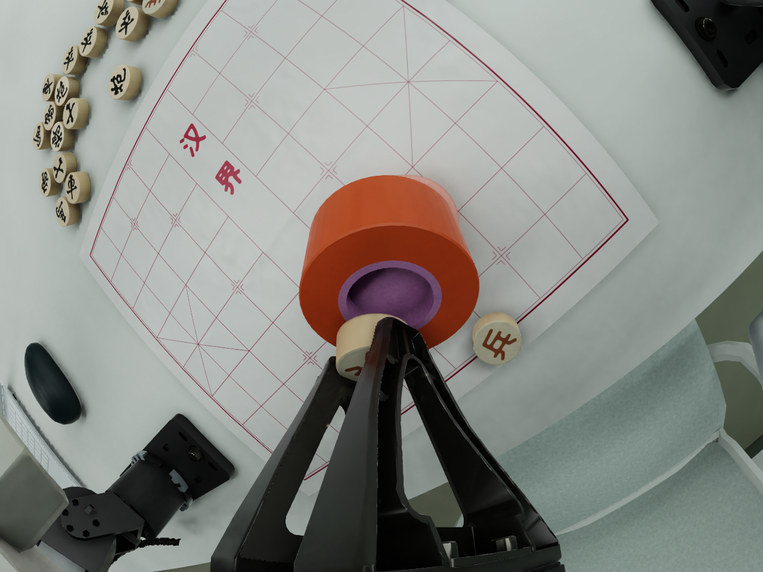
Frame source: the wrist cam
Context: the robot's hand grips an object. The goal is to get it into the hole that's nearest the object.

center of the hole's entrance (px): (390, 302)
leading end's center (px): (374, 335)
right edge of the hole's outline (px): (433, 299)
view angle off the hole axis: 43.5 deg
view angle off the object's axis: 54.5 deg
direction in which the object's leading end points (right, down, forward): [-0.05, -0.73, 0.68]
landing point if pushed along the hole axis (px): (374, 328)

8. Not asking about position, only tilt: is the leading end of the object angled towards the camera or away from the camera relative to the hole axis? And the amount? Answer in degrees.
towards, 6.0 deg

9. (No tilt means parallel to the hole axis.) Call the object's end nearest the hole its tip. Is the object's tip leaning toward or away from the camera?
It's leaning toward the camera.

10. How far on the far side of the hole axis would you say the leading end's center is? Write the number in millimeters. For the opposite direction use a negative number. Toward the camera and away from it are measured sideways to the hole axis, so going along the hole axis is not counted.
+11.5

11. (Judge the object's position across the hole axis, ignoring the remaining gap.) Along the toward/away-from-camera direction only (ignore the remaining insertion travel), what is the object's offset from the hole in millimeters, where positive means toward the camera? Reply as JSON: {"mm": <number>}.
{"mm": -11.5}
